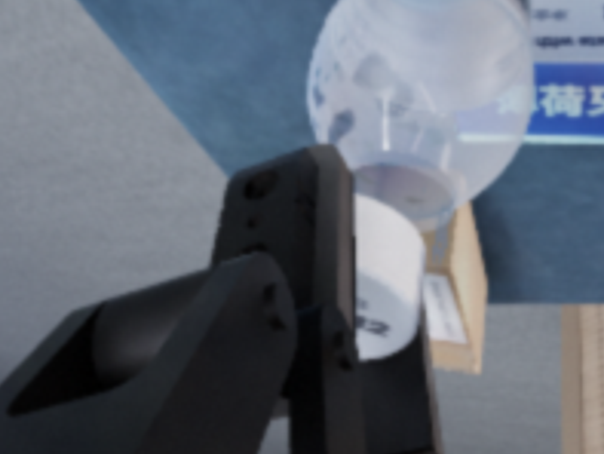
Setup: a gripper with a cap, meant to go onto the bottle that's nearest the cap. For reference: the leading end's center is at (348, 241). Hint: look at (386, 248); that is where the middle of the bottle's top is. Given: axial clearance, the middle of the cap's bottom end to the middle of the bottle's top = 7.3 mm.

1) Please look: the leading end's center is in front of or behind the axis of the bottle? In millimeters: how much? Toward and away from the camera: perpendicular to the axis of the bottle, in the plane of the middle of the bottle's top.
12 mm in front
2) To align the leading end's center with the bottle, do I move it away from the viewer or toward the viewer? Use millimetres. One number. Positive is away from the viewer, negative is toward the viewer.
12
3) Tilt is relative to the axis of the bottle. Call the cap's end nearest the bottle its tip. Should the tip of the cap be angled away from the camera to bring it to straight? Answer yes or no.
no
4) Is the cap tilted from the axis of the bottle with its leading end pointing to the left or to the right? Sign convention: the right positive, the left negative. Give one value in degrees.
-1
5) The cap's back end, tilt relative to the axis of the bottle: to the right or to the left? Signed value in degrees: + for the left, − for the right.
-1
